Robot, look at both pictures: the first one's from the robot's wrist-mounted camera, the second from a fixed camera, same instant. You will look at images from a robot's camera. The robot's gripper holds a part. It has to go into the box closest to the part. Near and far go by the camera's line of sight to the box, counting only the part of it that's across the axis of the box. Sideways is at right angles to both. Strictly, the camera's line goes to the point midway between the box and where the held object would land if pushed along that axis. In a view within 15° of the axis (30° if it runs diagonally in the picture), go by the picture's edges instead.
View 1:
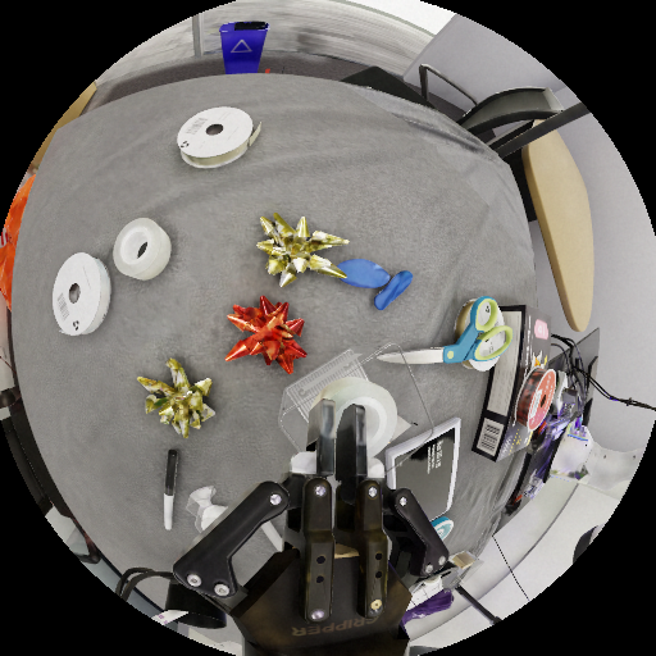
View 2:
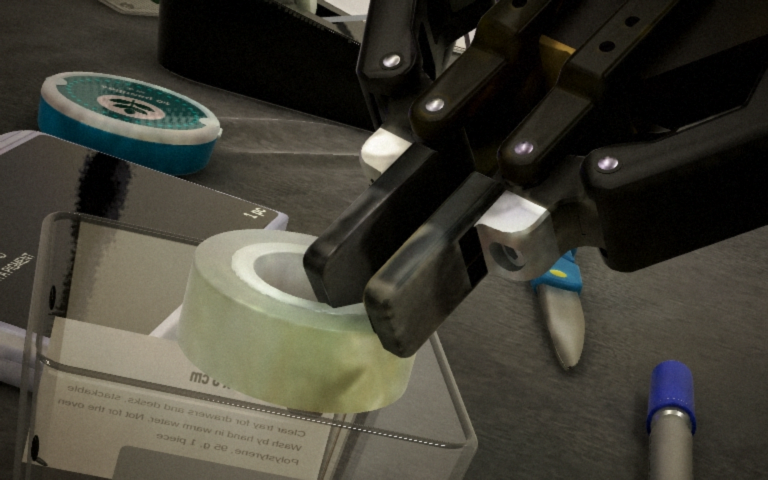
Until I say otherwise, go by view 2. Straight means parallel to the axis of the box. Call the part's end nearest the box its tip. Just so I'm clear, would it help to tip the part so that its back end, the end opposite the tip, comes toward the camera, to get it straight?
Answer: No
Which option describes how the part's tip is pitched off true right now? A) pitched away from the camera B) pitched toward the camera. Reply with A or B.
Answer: A
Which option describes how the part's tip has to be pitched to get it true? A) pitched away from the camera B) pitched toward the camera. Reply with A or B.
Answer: B
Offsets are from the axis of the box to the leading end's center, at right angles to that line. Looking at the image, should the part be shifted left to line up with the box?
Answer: Yes
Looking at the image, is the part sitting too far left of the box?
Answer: No
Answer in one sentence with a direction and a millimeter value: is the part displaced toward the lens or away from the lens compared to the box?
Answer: It is displaced 22.4 mm toward the lens.
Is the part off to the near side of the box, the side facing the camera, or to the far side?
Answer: near
